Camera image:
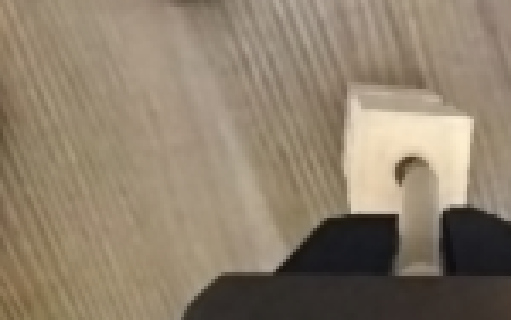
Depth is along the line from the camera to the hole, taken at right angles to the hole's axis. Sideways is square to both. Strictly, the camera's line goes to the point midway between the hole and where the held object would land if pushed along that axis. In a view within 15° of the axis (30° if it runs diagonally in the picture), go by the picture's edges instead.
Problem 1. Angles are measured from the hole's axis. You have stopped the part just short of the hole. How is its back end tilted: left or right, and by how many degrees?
Left, 12°
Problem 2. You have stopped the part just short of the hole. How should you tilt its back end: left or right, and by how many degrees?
Right, 12°
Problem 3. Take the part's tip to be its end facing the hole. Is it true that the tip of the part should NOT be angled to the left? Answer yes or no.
no
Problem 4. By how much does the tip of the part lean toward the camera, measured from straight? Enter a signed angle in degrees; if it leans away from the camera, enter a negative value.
2°
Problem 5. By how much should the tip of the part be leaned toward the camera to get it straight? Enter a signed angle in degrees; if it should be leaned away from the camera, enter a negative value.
-2°
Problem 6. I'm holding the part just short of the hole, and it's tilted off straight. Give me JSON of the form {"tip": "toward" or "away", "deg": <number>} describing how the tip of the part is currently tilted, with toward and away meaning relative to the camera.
{"tip": "toward", "deg": 2}
